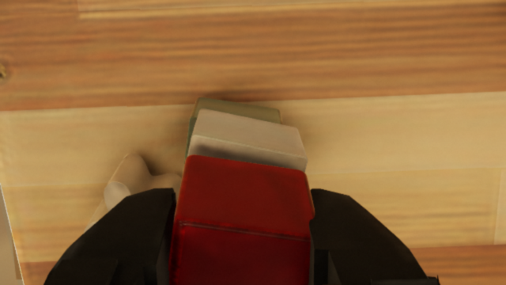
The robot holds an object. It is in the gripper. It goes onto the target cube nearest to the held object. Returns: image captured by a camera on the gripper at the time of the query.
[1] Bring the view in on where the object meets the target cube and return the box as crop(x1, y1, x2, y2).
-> crop(120, 45, 360, 285)
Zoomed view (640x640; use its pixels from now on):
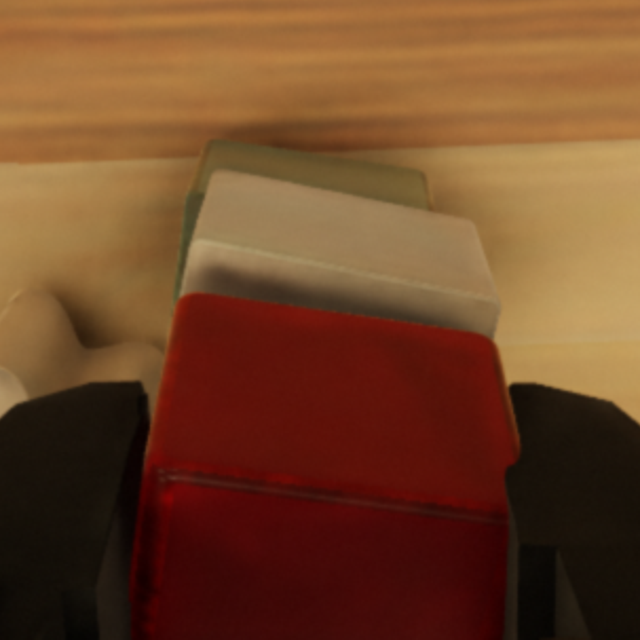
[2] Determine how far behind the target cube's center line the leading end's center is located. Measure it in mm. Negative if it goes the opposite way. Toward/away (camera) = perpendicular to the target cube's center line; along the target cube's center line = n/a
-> 1.9
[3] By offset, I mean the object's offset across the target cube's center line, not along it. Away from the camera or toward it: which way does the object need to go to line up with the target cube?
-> toward
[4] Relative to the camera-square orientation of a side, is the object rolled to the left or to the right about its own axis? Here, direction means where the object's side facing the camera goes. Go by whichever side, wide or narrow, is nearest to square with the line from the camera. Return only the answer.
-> Right
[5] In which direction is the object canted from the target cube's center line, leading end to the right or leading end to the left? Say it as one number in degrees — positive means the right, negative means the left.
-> 0
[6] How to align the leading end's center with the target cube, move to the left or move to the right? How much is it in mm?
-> 0.1 mm right
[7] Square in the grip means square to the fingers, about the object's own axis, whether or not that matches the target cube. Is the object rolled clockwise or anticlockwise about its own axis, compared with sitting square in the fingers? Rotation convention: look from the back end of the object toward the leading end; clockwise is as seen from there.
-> Clockwise
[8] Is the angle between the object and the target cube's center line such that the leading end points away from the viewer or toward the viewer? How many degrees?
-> 8° toward
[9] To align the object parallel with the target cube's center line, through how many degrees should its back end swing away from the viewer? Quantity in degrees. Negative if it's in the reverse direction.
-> -8
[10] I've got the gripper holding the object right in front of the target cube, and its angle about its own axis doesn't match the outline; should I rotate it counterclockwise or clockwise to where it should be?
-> Rotate it 3° clockwise.
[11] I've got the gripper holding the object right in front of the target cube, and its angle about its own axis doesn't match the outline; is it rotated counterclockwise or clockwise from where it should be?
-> It's rotated 3° counterclockwise from where it should be.
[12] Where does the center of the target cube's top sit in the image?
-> (316, 411)
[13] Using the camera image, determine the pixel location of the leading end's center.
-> (314, 447)
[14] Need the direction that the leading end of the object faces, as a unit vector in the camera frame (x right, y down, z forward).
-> [-0.01, -0.43, 0.90]
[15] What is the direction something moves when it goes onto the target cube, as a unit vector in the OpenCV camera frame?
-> [-0.01, -0.31, 0.95]
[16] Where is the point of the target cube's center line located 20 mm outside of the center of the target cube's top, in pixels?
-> (313, 506)
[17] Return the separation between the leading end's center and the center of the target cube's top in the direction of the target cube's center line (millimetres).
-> 4.3
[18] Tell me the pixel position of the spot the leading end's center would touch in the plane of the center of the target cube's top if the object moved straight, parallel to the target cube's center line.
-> (315, 428)
